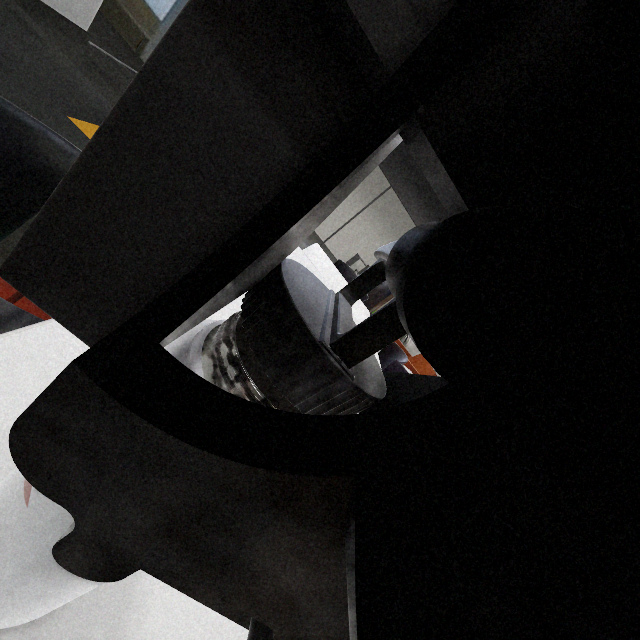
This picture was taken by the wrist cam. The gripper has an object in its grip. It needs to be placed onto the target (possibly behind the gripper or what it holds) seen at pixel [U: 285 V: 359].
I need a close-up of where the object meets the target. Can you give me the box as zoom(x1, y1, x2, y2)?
zoom(160, 260, 430, 530)
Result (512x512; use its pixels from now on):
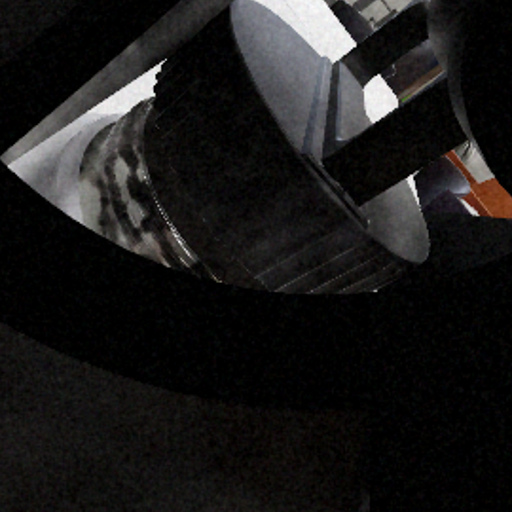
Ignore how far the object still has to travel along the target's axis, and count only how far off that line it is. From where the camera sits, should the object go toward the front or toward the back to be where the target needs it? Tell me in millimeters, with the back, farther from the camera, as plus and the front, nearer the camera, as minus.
-3 mm
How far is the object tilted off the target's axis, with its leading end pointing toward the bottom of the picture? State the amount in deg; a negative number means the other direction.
0
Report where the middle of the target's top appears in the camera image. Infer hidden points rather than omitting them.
(238, 189)
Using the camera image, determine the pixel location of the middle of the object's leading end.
(265, 172)
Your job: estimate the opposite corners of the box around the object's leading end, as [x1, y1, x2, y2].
[151, 55, 354, 313]
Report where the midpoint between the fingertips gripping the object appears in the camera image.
(299, 125)
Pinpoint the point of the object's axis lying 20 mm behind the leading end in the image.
(332, 123)
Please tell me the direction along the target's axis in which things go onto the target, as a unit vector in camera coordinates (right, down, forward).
[-0.77, 0.57, 0.29]
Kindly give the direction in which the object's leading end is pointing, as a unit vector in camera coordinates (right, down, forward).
[-0.77, 0.57, 0.28]
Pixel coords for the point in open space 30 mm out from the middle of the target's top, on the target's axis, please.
(340, 116)
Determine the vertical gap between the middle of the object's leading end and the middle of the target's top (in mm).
7
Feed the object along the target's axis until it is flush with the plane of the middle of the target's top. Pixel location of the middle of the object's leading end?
(244, 187)
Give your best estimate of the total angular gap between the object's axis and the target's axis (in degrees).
1
